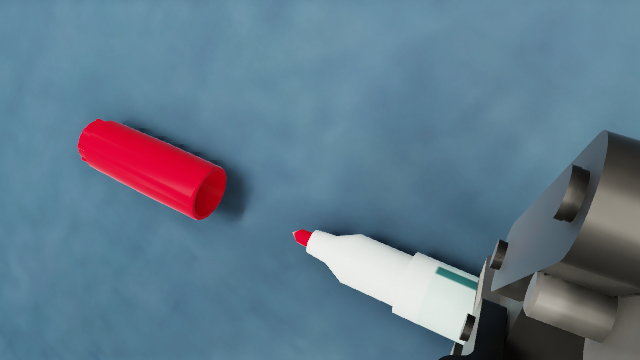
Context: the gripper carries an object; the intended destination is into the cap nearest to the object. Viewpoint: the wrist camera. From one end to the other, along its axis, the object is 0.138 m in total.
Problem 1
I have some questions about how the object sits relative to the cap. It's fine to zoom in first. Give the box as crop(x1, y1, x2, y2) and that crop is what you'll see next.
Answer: crop(140, 70, 420, 350)
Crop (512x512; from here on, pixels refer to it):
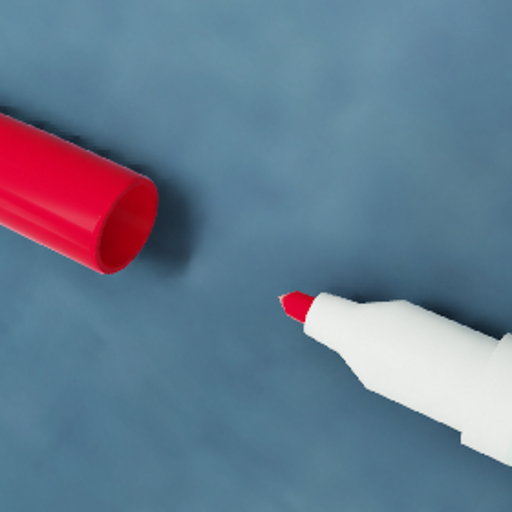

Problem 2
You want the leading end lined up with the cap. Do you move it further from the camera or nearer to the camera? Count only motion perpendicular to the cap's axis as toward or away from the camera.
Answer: nearer

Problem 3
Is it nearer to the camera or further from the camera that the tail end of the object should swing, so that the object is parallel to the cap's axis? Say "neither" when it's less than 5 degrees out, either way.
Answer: neither

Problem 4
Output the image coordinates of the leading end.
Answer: (278,296)

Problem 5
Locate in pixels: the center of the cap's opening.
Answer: (127,226)

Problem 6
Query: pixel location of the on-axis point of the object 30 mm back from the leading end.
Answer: (457,375)

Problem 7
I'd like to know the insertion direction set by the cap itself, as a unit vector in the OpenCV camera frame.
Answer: [-0.87, -0.37, 0.32]

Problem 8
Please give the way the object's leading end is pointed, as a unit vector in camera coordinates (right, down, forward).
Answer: [-0.87, -0.35, 0.34]

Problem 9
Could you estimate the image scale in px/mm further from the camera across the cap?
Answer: 2.9

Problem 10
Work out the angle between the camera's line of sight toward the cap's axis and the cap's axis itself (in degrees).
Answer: 63 degrees

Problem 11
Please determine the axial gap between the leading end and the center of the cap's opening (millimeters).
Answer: 27.3 mm

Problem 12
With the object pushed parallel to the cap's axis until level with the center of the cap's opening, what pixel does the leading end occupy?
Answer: (133,228)

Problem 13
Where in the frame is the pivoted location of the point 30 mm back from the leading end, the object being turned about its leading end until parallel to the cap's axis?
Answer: (456,380)
